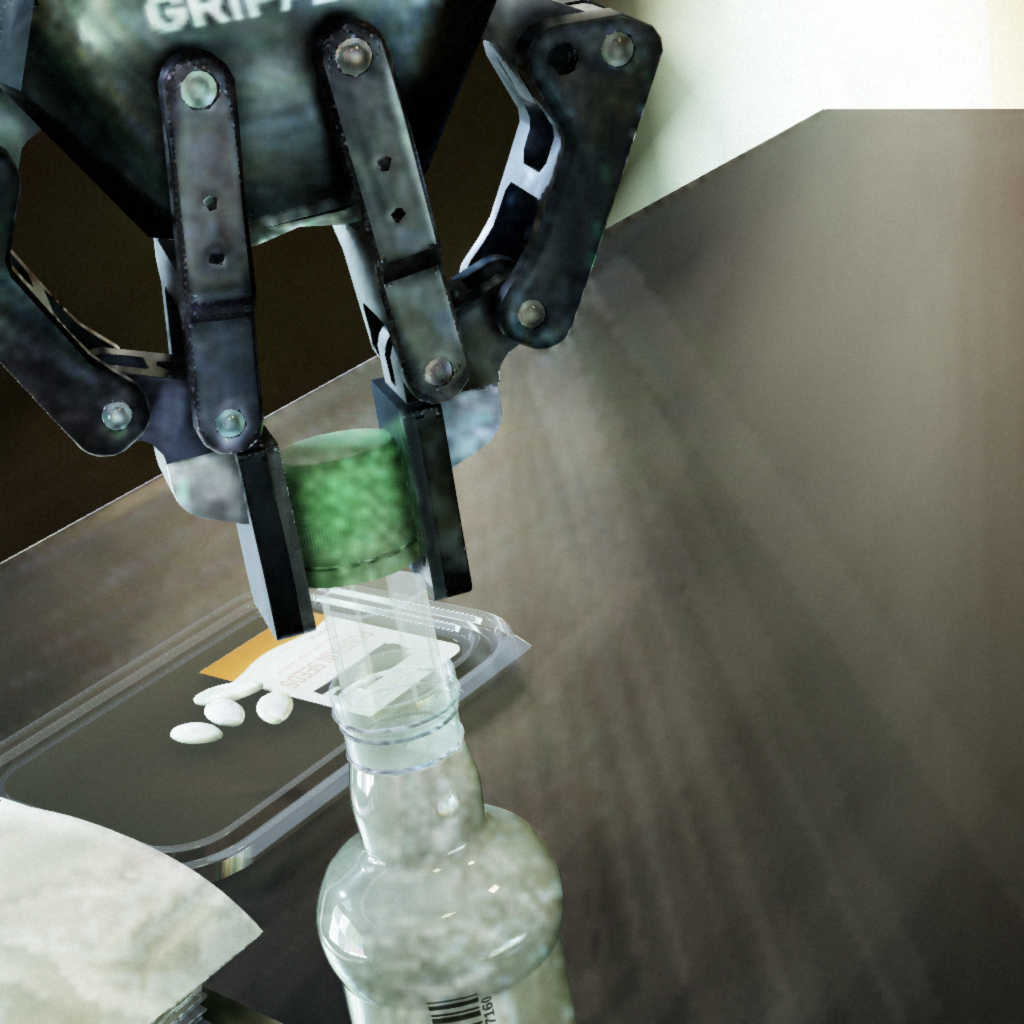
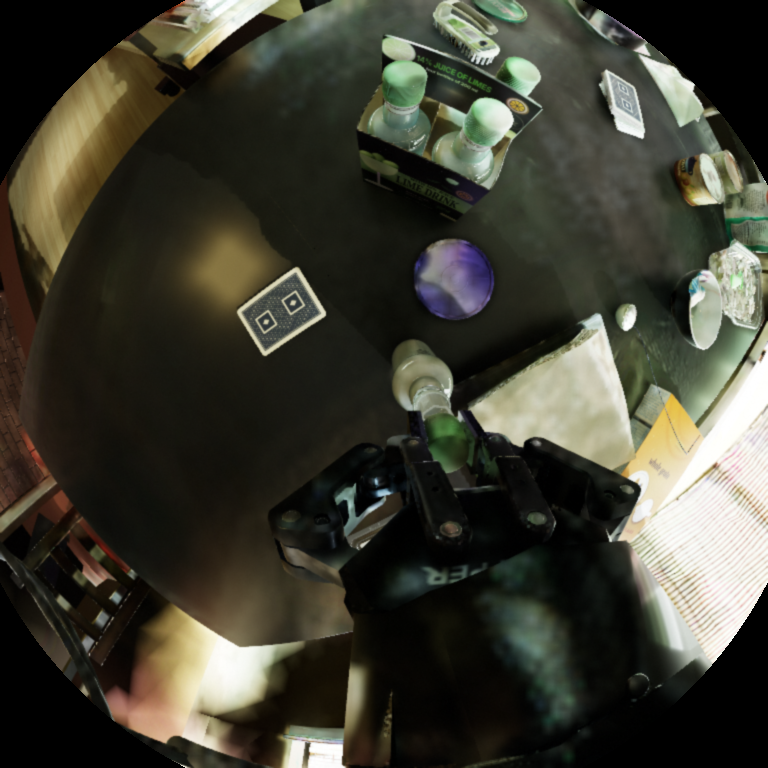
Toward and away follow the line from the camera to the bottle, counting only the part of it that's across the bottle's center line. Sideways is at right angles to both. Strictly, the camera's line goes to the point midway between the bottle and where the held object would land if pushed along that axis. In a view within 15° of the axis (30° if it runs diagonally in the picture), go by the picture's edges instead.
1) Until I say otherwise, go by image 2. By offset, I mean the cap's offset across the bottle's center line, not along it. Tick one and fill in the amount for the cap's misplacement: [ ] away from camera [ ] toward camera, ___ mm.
Away from camera, 4.7 mm
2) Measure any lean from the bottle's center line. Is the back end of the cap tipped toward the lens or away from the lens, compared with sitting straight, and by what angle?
Away from the lens, 5°
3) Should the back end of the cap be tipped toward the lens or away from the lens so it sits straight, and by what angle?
Toward the lens, 5°
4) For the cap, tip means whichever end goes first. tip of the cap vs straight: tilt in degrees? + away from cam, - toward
-5°
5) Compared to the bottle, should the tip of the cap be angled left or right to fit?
Left.
